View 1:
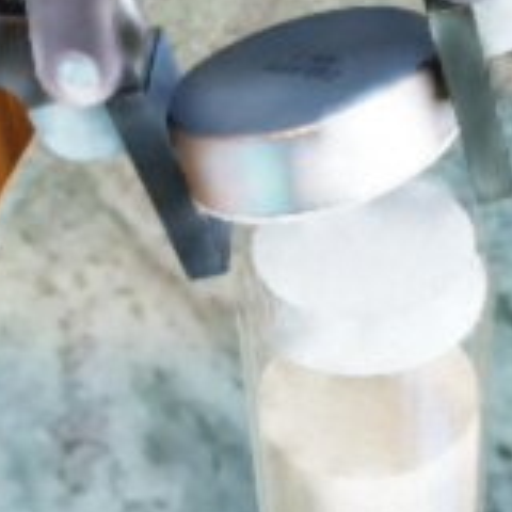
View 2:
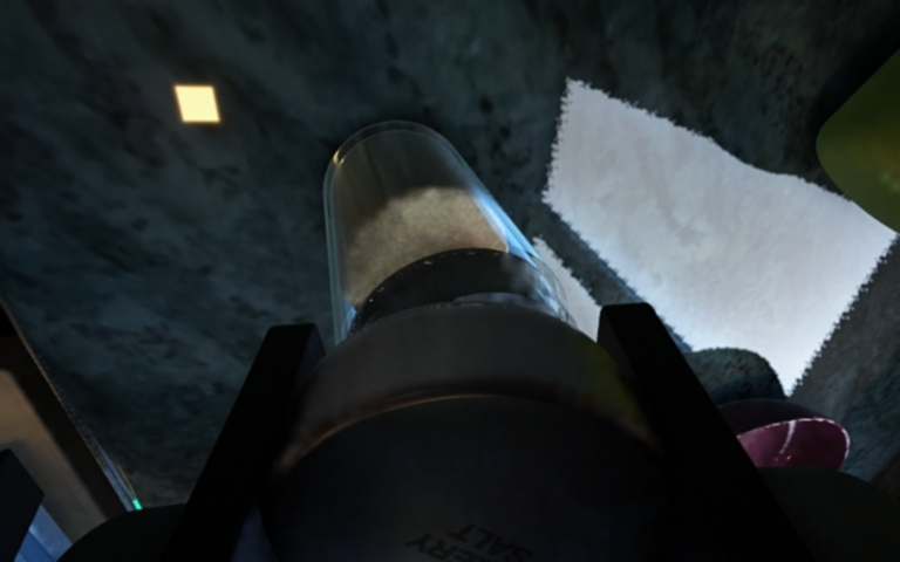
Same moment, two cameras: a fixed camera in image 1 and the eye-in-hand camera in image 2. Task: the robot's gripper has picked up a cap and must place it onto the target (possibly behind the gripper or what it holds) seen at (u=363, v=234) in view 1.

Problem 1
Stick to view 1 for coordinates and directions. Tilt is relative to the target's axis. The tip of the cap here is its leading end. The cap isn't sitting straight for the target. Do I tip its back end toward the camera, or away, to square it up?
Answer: Toward
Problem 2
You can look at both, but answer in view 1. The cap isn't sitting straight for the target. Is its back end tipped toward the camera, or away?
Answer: Away
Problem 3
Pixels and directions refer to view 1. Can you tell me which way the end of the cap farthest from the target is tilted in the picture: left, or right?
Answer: Left
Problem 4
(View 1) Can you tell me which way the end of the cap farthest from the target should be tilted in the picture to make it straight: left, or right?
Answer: Right
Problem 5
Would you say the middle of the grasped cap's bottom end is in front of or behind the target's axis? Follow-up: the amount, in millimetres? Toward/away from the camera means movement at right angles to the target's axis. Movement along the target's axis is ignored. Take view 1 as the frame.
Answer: Behind, 6 mm
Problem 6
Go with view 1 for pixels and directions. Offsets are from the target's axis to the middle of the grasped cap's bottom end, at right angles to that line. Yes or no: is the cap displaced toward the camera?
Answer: No
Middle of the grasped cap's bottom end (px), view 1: (325, 144)
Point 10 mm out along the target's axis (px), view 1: (361, 186)
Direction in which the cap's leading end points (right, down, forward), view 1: [0.23, 0.87, 0.43]
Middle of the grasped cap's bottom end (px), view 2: (462, 443)
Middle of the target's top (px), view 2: (473, 383)
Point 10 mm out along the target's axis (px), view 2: (492, 431)
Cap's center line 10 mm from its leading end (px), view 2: (466, 510)
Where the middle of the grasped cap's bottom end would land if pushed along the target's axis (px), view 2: (438, 368)
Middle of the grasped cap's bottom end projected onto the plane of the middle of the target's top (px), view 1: (328, 213)
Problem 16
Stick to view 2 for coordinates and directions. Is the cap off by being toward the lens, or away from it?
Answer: Toward the lens, 7 mm.
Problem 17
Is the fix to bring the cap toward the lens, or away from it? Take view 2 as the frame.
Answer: Away from the lens, 7 mm.
